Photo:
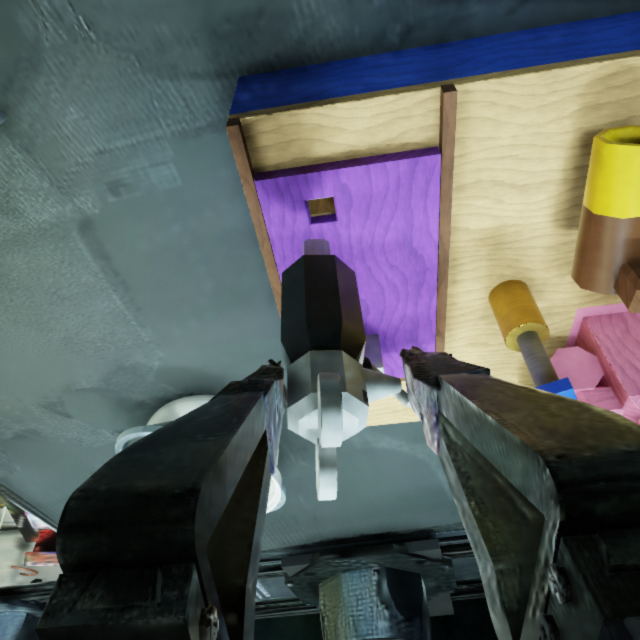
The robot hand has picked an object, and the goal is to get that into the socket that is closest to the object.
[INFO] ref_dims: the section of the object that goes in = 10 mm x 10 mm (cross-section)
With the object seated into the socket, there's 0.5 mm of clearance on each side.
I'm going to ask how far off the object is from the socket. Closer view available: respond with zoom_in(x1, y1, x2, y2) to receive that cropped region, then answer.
zoom_in(220, 130, 400, 310)
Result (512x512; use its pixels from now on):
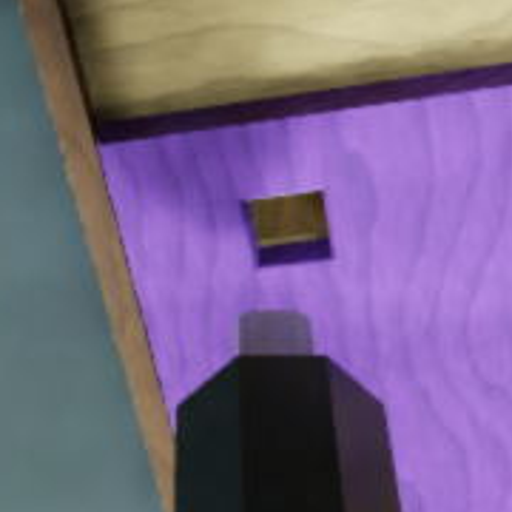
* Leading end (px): (271, 331)
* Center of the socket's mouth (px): (289, 231)
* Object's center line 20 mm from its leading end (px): (277, 418)
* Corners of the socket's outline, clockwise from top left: (243, 202), (324, 191), (334, 259), (256, 270)
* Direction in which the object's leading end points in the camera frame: [-0.05, -0.68, 0.74]
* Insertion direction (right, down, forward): [-0.02, -0.71, 0.71]
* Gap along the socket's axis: 17.2 mm
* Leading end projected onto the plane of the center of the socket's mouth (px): (269, 261)

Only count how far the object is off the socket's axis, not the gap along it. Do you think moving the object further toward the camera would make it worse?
No

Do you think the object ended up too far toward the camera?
No

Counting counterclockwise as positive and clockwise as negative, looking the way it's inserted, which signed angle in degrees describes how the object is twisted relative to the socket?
-10°

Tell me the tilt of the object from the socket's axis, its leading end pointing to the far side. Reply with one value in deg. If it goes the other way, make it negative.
+2

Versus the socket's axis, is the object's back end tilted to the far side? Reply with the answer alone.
No
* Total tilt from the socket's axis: 3°
